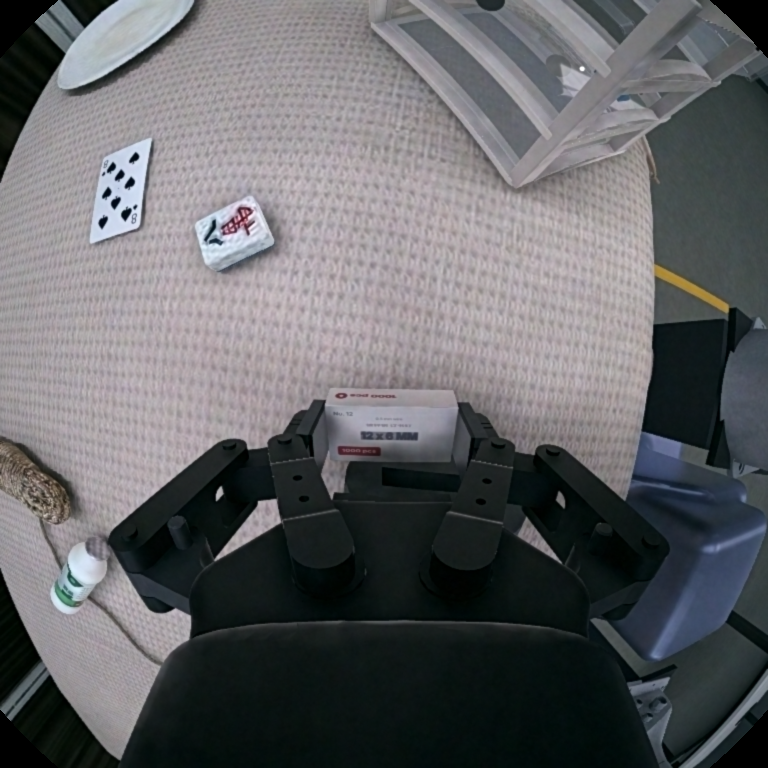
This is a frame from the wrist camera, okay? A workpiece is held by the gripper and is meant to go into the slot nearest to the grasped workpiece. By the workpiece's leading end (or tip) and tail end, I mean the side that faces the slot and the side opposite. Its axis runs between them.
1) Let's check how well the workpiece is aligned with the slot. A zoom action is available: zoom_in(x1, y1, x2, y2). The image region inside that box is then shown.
zoom_in(230, 220, 640, 630)
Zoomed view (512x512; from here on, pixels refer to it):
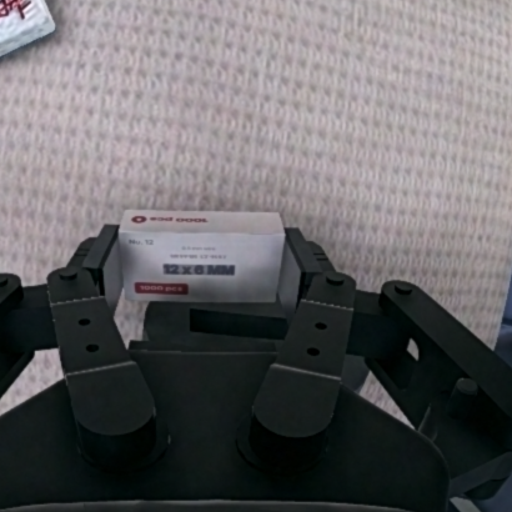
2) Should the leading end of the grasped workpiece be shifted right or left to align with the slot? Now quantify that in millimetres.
Right, 26.1 mm
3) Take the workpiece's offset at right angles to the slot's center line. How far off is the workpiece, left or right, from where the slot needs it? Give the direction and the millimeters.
26.1 mm left
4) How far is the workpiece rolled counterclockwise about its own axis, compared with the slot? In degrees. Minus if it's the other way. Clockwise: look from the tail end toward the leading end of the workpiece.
-1
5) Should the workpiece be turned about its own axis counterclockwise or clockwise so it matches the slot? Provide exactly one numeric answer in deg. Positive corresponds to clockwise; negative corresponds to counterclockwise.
-1
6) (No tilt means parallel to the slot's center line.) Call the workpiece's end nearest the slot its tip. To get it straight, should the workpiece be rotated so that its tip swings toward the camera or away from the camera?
Toward the camera
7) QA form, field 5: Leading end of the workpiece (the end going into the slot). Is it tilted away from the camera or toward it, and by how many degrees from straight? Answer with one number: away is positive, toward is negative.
12°
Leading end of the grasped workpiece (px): [200, 289]
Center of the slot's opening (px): [261, 326]
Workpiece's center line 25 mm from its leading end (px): [201, 233]
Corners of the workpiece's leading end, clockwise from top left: [130, 275], [270, 278], [275, 303], [124, 300]
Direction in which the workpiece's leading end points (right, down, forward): [-0.01, 0.88, 0.47]
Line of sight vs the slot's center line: 58°
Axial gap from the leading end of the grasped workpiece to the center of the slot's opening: 11.0 mm
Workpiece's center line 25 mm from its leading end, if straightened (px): [211, 228]
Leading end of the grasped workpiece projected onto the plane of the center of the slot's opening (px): [195, 314]
